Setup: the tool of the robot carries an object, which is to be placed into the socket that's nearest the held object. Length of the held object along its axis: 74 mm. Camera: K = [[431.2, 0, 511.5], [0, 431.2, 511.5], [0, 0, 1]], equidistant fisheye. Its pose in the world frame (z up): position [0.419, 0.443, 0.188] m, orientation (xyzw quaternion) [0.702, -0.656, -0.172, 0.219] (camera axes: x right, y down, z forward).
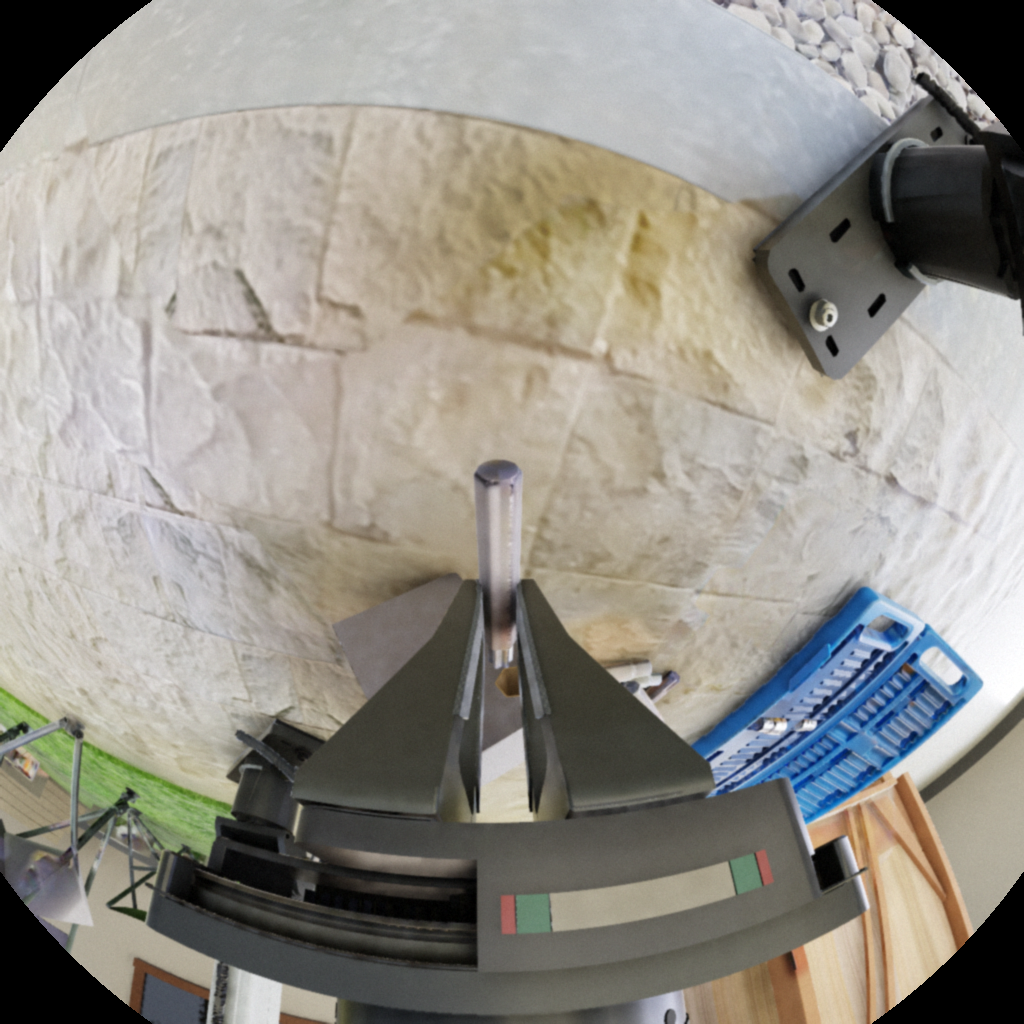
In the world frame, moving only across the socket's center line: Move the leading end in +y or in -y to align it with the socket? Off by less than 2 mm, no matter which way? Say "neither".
-y
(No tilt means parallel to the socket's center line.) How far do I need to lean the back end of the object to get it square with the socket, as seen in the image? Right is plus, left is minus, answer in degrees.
-2.9°
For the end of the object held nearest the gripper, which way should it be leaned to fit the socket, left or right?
left
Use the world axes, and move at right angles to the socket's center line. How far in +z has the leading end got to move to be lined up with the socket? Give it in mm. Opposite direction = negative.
-6.2
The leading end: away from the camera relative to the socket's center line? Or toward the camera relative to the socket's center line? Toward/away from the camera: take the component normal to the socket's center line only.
toward
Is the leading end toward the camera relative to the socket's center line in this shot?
yes
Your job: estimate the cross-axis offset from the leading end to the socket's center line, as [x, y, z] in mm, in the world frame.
[0.6, -4.6, -6.2]
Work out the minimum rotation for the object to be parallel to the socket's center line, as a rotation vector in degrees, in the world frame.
[-1, 5, 3]
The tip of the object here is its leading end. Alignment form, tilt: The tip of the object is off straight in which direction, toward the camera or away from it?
The tip is off straight by 4.9° away from the camera.
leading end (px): [500, 660]
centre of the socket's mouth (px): [516, 681]
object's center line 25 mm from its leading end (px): [499, 614]
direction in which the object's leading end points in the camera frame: [-0.01, 0.80, 0.60]
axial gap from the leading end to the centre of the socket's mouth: 21.6 mm
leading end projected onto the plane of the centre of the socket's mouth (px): [504, 695]
